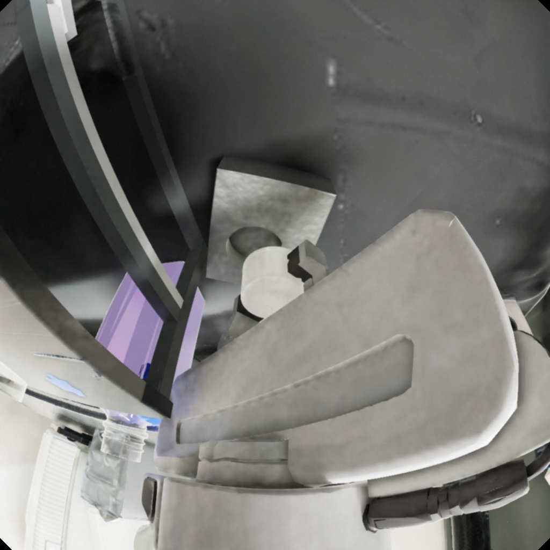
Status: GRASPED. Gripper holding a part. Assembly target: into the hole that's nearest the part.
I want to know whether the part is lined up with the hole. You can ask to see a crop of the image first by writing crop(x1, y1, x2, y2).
crop(230, 160, 400, 330)
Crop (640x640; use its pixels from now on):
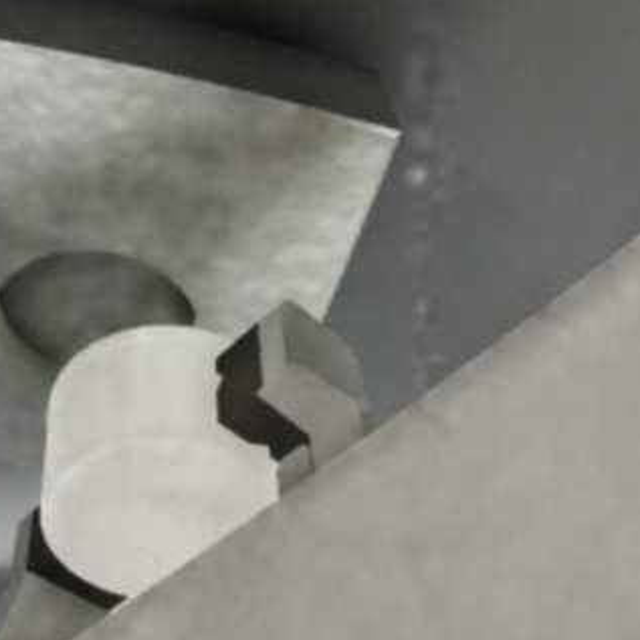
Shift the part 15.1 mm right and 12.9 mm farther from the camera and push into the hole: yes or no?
No. That move goes the wrong way. Shift the part 15.1 mm left and 12.9 mm farther from the camera. Then slide it straight in.
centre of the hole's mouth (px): [91, 339]
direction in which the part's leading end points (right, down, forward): [0.01, -0.70, 0.71]
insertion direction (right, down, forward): [0.02, -0.70, 0.71]
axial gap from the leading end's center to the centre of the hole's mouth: 35.0 mm
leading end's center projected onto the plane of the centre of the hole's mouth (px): [170, 294]
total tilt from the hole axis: 0°
